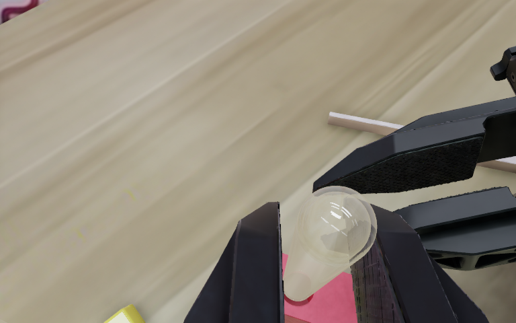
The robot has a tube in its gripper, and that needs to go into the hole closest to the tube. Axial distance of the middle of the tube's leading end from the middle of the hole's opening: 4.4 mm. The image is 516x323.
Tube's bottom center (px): [297, 284]
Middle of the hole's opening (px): [297, 289]
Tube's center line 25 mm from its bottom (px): [300, 280]
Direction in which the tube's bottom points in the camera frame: [0.04, 0.33, 0.94]
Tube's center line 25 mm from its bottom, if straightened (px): [301, 266]
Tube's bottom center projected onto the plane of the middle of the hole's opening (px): [296, 287]
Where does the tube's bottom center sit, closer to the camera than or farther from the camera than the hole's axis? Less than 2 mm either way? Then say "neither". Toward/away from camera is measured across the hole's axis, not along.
neither
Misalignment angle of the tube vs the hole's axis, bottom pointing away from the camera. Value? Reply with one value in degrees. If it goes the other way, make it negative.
13
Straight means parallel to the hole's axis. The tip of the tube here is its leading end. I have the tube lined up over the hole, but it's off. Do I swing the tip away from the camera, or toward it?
Toward the camera.
